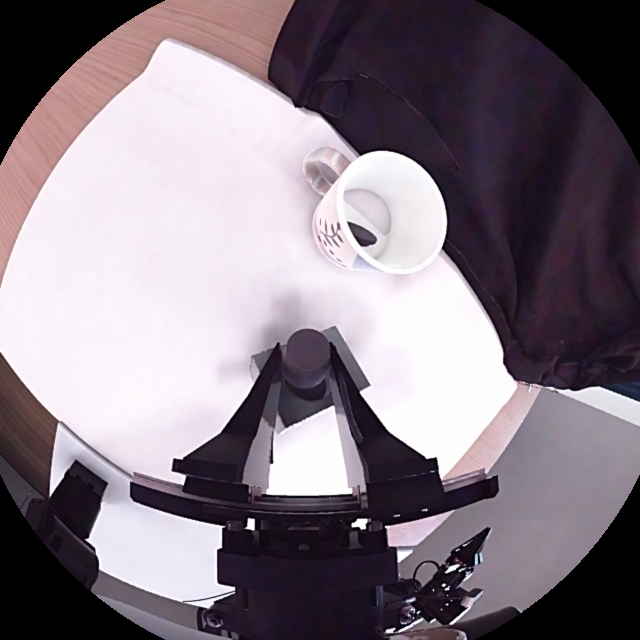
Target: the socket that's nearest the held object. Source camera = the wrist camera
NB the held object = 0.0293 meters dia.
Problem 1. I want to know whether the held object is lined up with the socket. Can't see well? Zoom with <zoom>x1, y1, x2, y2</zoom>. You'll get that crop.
<zoom>220, 310, 350, 440</zoom>
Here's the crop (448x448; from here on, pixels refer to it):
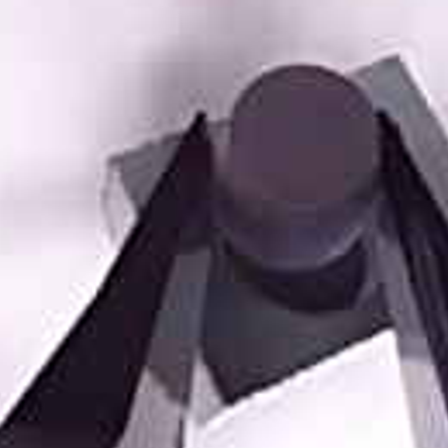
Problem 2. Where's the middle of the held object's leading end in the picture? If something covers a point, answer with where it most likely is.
(290, 189)
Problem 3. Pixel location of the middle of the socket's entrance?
(310, 224)
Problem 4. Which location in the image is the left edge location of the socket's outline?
(220, 215)
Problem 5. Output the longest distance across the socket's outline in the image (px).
181
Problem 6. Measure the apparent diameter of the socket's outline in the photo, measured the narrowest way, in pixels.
165
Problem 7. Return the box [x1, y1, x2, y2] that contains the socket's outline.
[220, 142, 397, 312]
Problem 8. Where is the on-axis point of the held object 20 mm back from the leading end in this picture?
(297, 161)
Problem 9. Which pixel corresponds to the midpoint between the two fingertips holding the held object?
(292, 130)
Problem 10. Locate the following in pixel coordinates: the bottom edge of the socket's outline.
(309, 312)
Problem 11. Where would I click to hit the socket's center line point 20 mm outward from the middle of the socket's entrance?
(338, 185)
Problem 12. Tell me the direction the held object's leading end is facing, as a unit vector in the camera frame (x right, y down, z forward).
[-0.12, 0.40, 0.91]
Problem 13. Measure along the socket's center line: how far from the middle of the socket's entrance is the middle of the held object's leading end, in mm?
7 mm
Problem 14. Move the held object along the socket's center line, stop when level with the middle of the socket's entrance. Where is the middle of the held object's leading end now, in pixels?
(282, 203)
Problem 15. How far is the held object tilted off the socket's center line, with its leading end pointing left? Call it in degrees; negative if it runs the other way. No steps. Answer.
-8
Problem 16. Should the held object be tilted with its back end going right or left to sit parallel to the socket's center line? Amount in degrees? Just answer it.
8 deg right
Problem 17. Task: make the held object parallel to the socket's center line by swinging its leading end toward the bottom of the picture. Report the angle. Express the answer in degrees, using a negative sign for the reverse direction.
9
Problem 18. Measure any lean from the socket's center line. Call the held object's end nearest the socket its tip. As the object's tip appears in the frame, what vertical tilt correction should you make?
Tip tilted down
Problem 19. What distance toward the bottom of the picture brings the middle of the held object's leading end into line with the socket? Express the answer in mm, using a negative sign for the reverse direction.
4
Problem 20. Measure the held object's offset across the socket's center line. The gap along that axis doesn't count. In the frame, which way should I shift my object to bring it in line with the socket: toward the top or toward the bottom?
bottom
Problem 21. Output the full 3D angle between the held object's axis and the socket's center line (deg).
13
